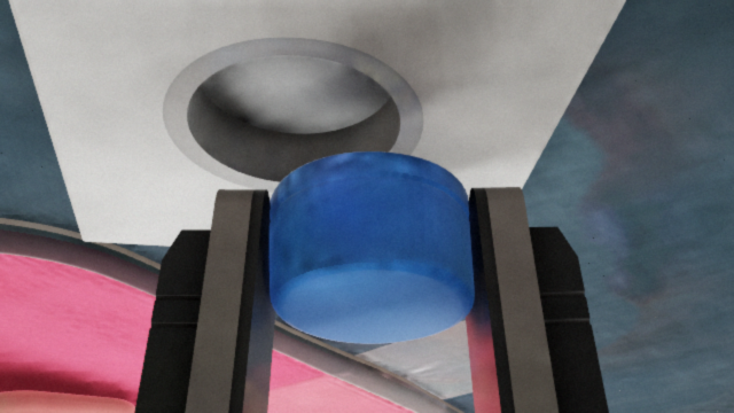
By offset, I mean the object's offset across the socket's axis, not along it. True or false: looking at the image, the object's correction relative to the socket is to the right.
False

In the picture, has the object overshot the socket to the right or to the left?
It has overshot to the right.

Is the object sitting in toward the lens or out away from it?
out

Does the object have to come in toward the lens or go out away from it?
in

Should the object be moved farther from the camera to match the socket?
No
